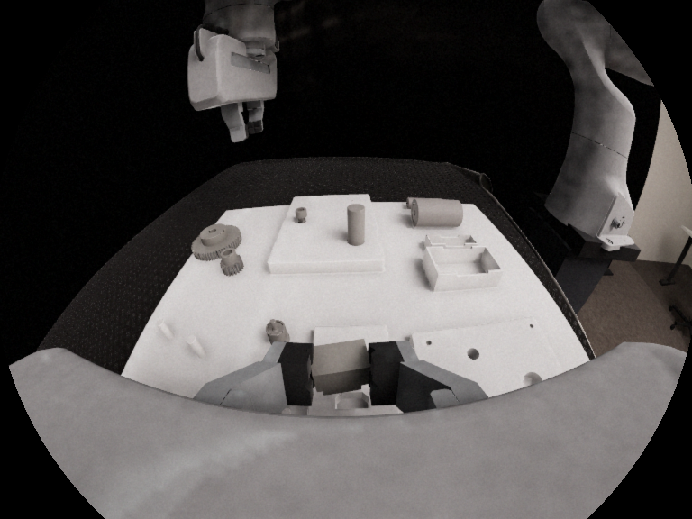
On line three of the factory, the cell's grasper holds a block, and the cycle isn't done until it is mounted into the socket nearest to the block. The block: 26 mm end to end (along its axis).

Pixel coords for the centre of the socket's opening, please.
[352, 400]
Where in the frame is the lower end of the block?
[341, 384]
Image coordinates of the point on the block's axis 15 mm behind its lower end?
[340, 370]
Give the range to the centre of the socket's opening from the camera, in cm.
14.2 cm
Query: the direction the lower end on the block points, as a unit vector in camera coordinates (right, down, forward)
[0.01, 0.79, 0.61]
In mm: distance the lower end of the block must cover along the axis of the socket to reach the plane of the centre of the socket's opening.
31 mm
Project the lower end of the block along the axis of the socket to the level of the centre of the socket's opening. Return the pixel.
[343, 405]
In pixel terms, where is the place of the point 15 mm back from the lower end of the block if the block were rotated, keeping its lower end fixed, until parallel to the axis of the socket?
[339, 369]
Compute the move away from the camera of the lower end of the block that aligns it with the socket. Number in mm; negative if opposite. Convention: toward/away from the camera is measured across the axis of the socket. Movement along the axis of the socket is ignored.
3
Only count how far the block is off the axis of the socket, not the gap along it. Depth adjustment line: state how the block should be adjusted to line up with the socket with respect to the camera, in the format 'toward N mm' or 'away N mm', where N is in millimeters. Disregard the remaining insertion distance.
away 3 mm
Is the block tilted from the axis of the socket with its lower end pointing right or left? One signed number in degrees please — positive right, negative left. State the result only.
-1
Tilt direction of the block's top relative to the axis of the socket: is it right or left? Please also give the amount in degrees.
1 degree right
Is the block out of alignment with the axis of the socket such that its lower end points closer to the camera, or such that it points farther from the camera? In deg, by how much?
0 degrees
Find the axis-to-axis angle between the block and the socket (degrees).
1
